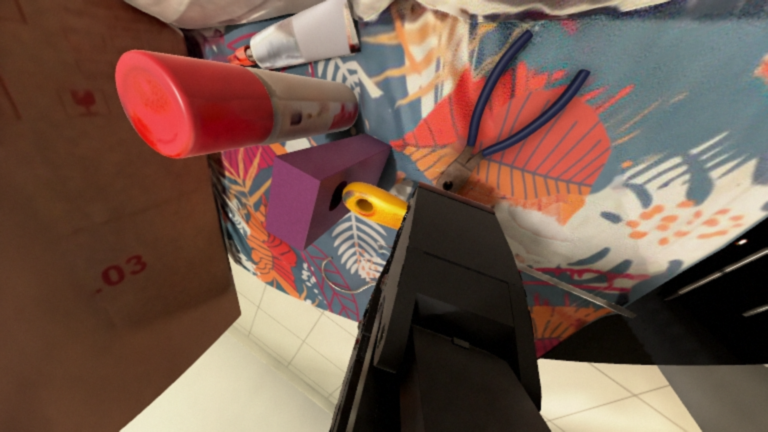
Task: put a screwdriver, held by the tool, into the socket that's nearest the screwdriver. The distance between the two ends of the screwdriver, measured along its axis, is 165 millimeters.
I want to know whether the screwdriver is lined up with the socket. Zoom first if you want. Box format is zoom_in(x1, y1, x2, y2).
zoom_in(320, 150, 420, 250)
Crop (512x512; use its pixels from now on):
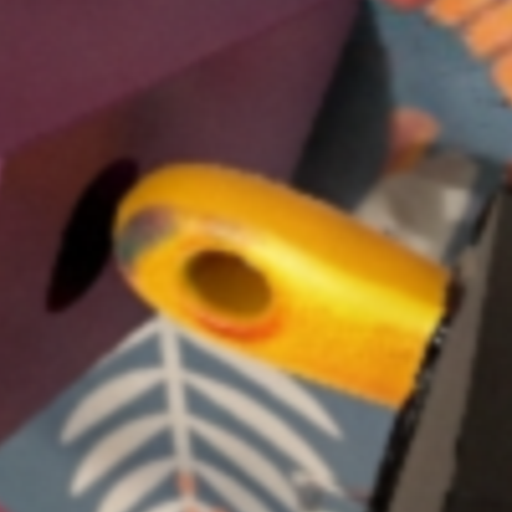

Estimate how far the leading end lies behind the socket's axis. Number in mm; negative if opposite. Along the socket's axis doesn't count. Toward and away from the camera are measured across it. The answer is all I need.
-3

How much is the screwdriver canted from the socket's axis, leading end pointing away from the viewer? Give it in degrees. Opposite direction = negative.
-0.3

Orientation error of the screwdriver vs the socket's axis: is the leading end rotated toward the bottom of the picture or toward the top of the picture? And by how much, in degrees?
4.8° down

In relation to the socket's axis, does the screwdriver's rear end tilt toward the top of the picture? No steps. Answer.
yes

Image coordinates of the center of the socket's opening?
(92, 235)

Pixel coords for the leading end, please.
(120, 208)

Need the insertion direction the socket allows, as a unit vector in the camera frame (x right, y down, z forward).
[-0.87, -0.48, 0.12]

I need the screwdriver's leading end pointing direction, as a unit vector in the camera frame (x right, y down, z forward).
[-0.91, -0.40, 0.12]

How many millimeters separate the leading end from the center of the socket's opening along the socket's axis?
2 mm

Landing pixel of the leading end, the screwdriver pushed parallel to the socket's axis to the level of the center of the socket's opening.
(102, 198)
